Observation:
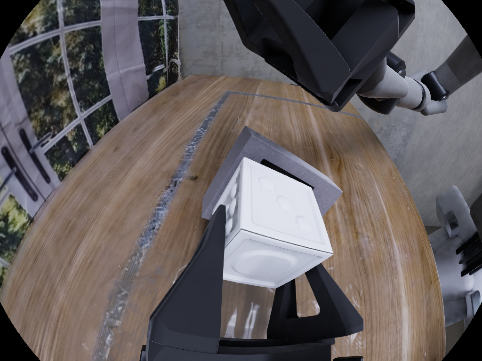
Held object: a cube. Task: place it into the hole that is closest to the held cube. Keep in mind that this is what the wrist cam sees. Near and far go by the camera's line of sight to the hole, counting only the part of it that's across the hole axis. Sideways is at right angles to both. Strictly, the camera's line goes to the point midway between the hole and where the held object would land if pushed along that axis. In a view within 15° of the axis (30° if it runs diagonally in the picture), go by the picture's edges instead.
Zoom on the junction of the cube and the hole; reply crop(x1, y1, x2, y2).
crop(100, 70, 340, 310)
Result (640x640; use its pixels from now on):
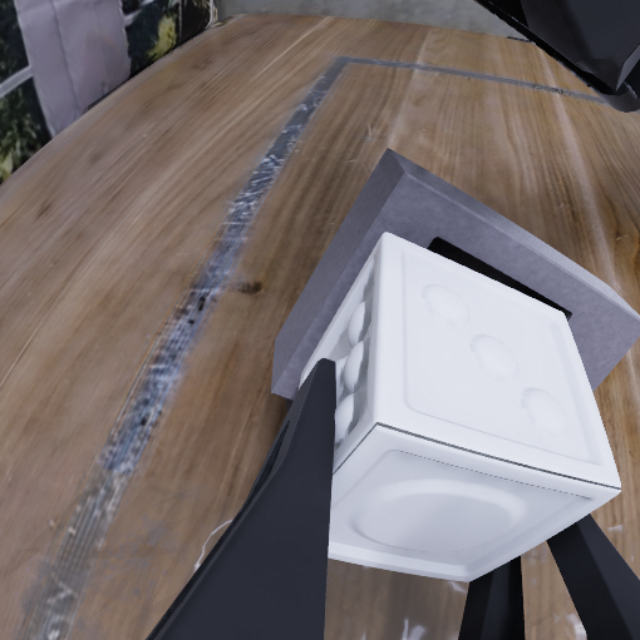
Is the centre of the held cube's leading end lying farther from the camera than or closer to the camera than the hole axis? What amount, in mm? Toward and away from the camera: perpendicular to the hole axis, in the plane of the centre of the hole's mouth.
Closer, 13.6 mm
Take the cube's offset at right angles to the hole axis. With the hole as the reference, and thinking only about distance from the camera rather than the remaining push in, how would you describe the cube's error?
Closer to the camera than the target
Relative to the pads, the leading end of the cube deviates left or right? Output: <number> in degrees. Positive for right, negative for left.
0.5
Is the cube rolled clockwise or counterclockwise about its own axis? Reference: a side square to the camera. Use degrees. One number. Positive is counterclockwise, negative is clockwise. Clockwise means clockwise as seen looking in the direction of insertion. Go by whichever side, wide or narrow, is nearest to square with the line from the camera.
-32.6
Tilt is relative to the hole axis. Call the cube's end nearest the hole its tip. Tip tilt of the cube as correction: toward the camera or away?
As correction, the tip should be tilted 5.3° away from the camera.
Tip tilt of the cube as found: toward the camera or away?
As found, the tip is tilted 5.3° toward the camera.
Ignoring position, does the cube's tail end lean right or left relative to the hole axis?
Left
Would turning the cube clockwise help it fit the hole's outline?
Yes.
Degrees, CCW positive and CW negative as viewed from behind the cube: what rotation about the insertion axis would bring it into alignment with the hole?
-5.2°
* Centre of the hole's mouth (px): (458, 349)
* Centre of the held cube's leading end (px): (428, 344)
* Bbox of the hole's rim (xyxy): [335, 235, 573, 433]
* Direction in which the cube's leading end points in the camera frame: [0.03, -0.62, 0.78]
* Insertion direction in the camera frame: [-0.13, -0.48, 0.87]
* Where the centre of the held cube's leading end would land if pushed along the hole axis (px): (420, 325)
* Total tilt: 13.1°
